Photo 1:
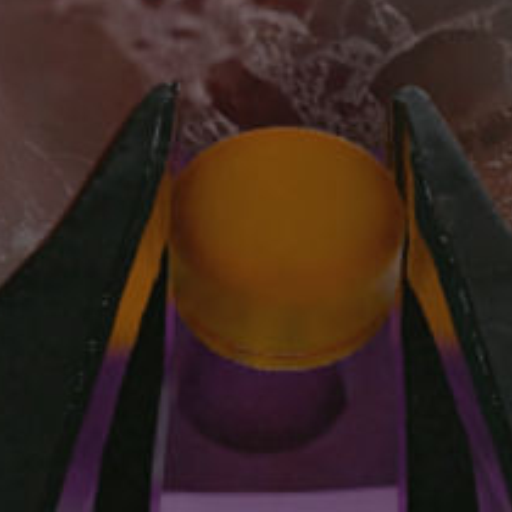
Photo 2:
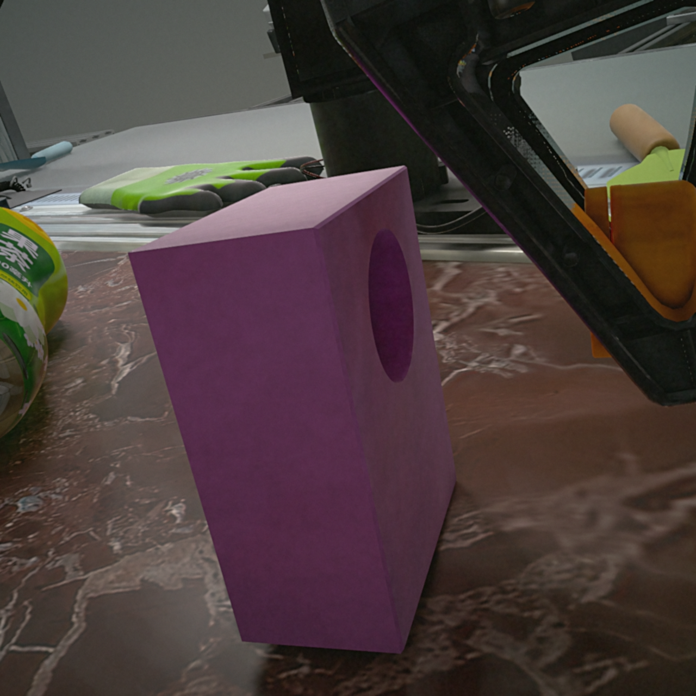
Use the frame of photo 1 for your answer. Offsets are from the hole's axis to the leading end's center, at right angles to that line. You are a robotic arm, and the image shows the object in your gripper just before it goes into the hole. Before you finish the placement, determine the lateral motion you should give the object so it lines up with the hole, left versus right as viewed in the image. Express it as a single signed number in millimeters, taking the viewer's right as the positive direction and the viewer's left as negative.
-3.5 mm
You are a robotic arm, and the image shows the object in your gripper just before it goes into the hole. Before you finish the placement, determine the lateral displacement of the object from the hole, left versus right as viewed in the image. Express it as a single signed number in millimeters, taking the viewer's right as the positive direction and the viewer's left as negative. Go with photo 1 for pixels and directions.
+3.5 mm
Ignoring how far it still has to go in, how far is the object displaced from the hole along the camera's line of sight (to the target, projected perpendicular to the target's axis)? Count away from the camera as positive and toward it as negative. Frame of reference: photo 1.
-3.5 mm
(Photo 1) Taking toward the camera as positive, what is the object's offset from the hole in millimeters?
3.5 mm
